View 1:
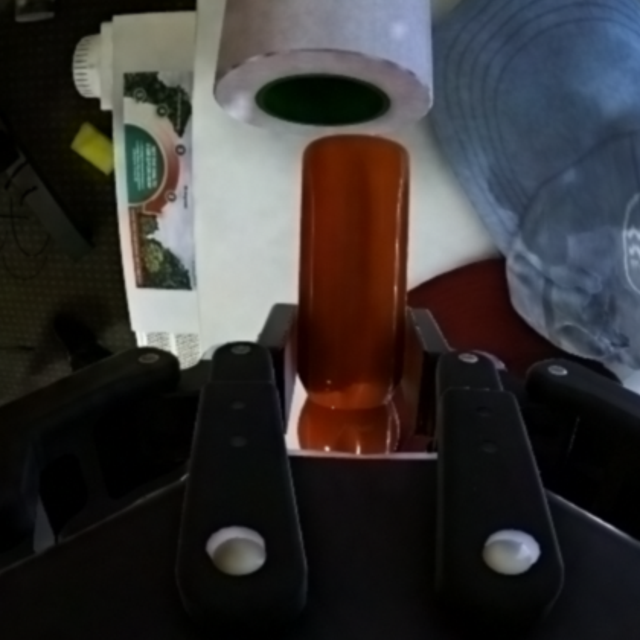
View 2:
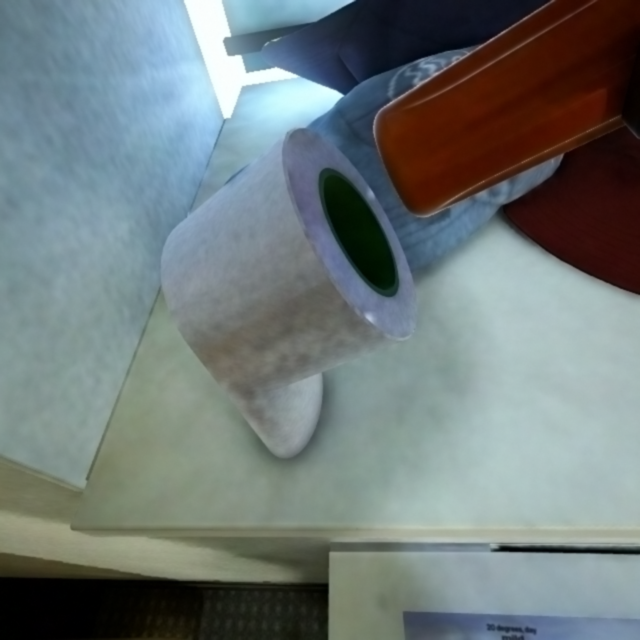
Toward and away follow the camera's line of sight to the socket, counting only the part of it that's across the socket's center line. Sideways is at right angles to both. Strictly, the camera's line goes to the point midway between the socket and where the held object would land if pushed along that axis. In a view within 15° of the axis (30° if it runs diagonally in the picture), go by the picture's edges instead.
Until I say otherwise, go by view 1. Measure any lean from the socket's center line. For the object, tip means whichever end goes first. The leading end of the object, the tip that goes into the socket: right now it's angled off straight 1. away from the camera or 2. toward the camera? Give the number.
2
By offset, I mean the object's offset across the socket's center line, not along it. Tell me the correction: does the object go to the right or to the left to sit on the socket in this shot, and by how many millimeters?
To the left, 10.0 millimeters
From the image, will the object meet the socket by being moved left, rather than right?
Yes
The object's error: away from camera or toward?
Toward the camera.
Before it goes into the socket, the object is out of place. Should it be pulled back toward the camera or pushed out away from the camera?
Pushed out
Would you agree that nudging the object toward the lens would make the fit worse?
Yes
